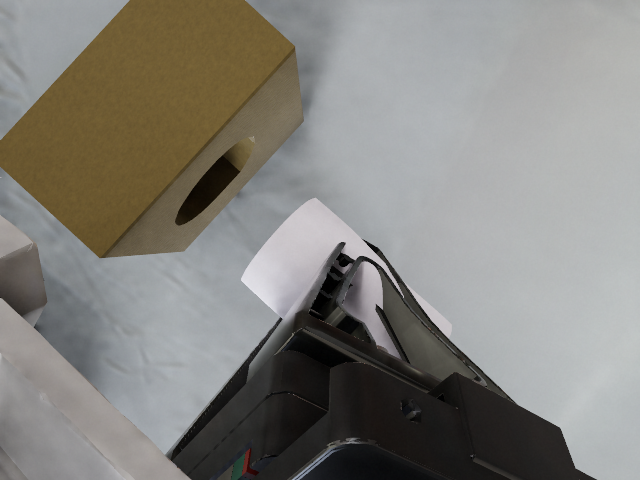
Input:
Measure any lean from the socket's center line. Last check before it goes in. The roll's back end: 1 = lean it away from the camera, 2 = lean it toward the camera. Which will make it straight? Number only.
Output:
1
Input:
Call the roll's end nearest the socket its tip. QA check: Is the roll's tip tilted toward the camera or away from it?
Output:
The tip is tilted 5° away from the camera.
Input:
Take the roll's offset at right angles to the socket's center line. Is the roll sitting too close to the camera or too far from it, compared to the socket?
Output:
Too close
